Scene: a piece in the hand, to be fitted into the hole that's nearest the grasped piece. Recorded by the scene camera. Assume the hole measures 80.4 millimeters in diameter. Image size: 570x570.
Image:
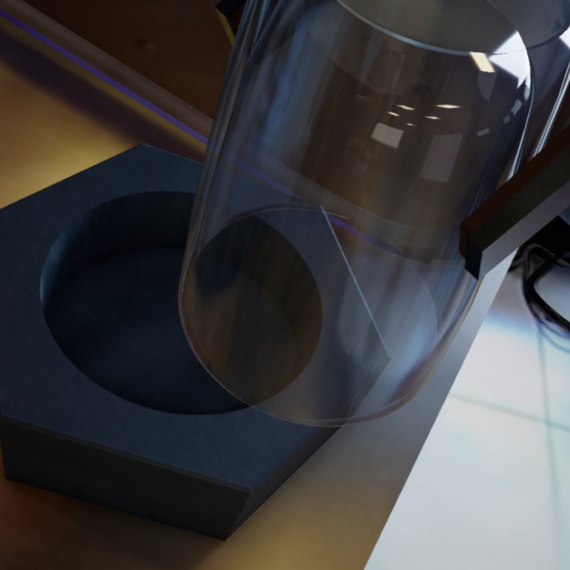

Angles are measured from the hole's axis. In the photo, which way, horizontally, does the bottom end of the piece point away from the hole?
Right

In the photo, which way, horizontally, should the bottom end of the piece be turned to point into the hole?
Left

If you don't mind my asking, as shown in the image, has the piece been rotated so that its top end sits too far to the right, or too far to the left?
Its top end sits 4° too far to the left.

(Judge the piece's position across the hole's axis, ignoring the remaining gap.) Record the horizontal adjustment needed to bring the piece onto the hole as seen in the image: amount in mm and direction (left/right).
35.5 mm left

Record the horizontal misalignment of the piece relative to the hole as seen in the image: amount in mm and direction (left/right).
35.5 mm right

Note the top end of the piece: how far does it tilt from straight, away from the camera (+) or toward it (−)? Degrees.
-4°
